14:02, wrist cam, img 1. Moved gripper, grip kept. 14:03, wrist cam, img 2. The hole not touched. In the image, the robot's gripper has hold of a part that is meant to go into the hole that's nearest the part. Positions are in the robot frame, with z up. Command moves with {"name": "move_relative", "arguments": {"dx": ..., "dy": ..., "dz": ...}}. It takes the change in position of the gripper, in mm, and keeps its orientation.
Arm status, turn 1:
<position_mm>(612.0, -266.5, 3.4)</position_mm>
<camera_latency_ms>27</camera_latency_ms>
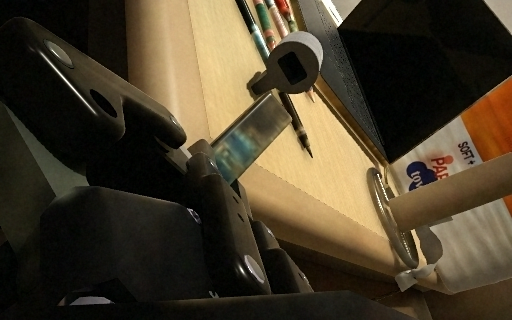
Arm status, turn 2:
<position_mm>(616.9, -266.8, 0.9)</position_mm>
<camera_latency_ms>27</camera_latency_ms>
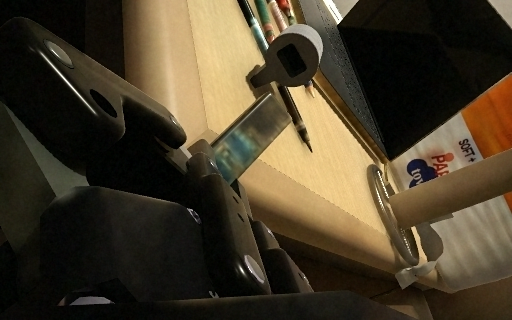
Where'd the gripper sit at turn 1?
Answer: (612.0, -266.5, 3.4)
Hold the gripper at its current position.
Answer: {"name": "move_relative", "arguments": {"dx": 0.0, "dy": 0.0, "dz": 0.0}}
